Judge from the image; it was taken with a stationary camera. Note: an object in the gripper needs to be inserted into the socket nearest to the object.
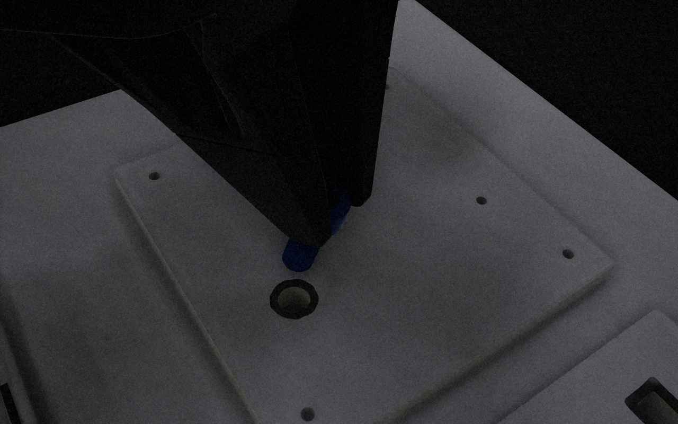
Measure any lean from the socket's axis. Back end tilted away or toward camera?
toward

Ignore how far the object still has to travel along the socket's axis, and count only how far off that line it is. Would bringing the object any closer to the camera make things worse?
No

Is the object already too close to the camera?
No

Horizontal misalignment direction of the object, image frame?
right

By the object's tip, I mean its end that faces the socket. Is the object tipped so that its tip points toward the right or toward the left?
Its tip points toward the left.

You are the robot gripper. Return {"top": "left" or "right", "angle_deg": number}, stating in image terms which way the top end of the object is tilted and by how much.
{"top": "right", "angle_deg": 13}

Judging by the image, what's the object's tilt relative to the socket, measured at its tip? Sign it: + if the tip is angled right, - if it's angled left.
-13°
